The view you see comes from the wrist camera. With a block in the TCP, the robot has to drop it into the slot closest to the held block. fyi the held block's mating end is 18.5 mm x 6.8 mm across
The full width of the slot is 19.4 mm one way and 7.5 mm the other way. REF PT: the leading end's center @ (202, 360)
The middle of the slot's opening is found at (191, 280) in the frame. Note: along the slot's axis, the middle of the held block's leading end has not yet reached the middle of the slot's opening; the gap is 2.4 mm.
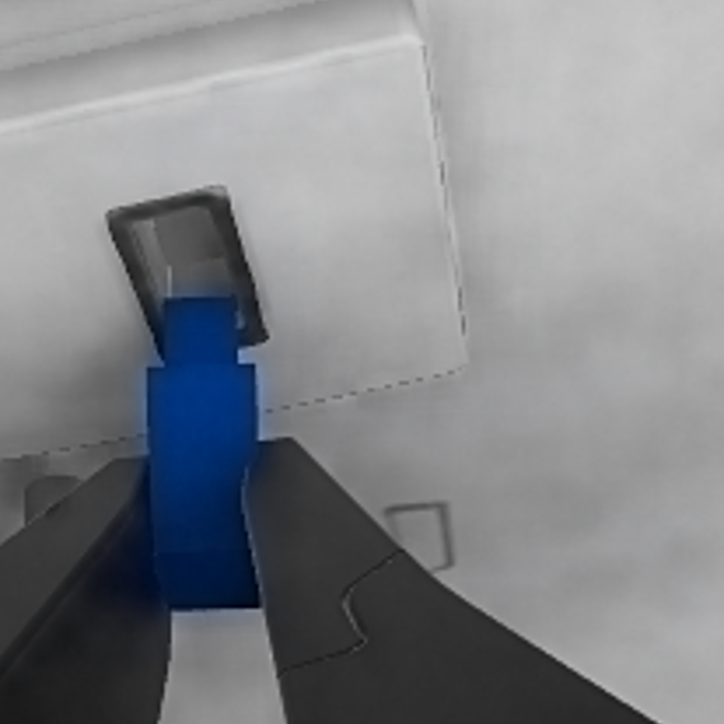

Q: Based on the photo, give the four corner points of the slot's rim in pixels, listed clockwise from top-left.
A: (129, 223), (209, 206), (248, 332), (175, 347)
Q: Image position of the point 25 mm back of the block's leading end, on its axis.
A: (207, 571)
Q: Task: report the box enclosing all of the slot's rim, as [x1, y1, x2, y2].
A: [129, 206, 248, 347]
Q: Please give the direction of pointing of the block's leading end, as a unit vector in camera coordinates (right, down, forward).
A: [0.00, -0.63, 0.78]
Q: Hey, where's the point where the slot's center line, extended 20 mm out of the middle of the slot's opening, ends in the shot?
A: (211, 453)
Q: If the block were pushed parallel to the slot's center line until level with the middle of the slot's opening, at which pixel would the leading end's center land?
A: (200, 341)
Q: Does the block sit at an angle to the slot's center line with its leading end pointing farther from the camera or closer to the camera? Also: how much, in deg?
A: Farther, 4°
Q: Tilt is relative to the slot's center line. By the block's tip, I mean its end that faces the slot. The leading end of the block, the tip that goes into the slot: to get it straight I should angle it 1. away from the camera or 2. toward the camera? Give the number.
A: 2
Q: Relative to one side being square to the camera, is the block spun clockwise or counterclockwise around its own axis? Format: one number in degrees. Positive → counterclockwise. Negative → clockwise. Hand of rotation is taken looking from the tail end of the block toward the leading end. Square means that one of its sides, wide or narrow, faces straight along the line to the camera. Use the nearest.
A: 1
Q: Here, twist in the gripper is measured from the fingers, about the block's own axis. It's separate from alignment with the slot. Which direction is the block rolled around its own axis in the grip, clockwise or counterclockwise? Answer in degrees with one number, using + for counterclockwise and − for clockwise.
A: -8
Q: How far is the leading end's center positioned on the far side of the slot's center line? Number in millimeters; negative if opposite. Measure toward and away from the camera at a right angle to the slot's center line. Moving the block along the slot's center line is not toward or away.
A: 9.6
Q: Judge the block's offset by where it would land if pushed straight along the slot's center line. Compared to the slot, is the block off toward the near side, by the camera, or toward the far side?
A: Toward the far side, 9.6 mm.
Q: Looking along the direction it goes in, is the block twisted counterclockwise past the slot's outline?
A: No.
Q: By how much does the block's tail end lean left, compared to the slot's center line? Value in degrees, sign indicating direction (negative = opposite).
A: 4
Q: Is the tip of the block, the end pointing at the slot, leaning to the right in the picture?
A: Yes
